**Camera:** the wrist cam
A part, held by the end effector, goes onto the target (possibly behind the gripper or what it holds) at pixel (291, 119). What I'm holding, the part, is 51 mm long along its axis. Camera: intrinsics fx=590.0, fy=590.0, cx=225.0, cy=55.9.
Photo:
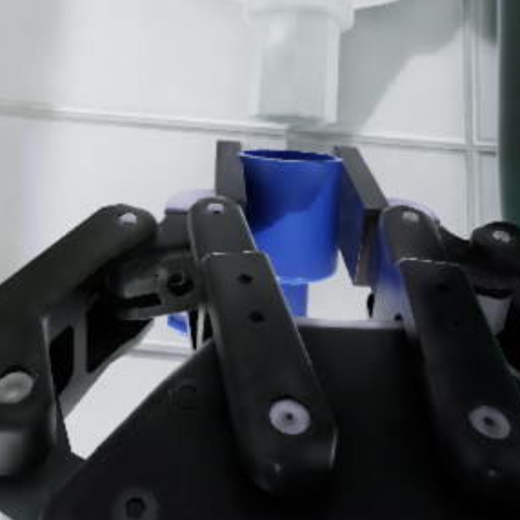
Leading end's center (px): [289, 155]
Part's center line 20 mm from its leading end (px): [285, 227]
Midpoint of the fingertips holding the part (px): [282, 174]
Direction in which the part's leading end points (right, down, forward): [0.05, -1.00, 0.06]
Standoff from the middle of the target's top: 10 mm
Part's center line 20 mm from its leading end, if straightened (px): [284, 229]
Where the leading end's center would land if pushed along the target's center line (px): [291, 119]
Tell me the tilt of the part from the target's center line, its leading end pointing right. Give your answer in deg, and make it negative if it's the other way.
-1
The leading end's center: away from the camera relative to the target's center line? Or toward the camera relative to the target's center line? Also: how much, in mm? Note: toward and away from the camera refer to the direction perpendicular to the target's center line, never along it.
Can't tell exactly from this view: somewhere between 8 mm toward and 7 mm away. I'd look again from closer, or from another side.
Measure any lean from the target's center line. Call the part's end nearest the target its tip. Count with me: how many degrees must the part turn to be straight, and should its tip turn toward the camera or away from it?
11 degrees, away from the camera.
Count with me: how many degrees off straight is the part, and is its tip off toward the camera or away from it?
11 degrees, toward the camera.
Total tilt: 11°
